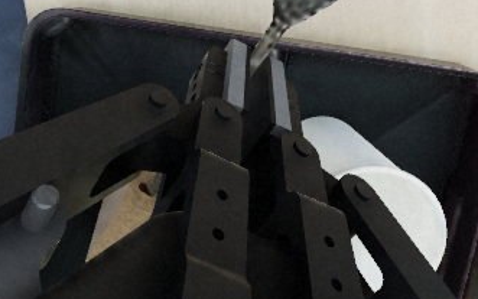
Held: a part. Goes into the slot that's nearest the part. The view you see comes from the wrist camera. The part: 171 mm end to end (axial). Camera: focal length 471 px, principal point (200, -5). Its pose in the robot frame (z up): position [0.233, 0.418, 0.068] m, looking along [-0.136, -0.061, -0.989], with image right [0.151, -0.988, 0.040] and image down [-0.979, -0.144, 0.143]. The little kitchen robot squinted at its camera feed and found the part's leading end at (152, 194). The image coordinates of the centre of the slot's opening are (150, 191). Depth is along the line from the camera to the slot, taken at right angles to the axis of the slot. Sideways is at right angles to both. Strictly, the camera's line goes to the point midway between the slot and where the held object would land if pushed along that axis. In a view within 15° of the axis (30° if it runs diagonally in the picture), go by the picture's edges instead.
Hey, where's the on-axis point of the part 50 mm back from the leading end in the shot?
(199, 133)

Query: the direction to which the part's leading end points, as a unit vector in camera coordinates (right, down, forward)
[-0.43, 0.72, 0.55]

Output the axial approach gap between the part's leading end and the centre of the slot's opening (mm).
2.0 mm

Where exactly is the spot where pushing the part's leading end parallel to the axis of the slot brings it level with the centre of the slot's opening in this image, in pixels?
(151, 196)

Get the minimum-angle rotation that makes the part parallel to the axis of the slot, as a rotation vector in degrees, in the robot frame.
[-1, 0, 1]

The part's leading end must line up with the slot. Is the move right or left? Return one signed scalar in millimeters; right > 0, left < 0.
-1.7

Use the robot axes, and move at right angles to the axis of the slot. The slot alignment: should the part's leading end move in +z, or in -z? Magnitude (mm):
-z, 2.1 mm

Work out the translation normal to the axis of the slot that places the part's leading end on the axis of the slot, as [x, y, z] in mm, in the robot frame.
[1.3, 0.7, -2.1]

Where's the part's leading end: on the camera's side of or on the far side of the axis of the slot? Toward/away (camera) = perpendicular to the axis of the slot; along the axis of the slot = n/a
camera's side

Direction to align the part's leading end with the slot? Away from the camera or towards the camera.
away

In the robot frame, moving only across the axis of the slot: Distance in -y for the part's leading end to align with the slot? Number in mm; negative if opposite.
-0.7

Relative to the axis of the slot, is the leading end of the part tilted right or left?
left
